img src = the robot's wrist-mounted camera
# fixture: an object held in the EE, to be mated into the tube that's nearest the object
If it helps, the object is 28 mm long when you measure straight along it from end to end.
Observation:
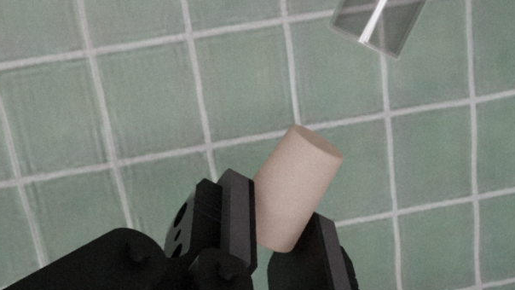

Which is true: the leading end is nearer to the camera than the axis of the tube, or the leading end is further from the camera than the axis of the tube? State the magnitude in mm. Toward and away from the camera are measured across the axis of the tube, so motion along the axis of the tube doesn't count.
Unclear from this view: somewhere between 28.0 mm nearer and 1.0 mm nearer. I'd look again from closer, or from another side.
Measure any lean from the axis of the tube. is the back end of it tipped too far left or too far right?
left
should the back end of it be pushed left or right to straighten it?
right
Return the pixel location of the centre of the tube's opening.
(361, 44)
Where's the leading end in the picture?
(318, 140)
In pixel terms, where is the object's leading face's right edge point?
(344, 157)
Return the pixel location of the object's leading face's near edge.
(315, 146)
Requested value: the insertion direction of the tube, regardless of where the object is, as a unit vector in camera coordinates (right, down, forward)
[0.41, -0.89, -0.20]
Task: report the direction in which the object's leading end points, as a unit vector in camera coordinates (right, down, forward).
[0.52, -0.83, -0.21]
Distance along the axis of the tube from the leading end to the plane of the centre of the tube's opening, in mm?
25.5 mm
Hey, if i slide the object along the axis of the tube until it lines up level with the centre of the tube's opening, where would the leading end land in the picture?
(363, 46)
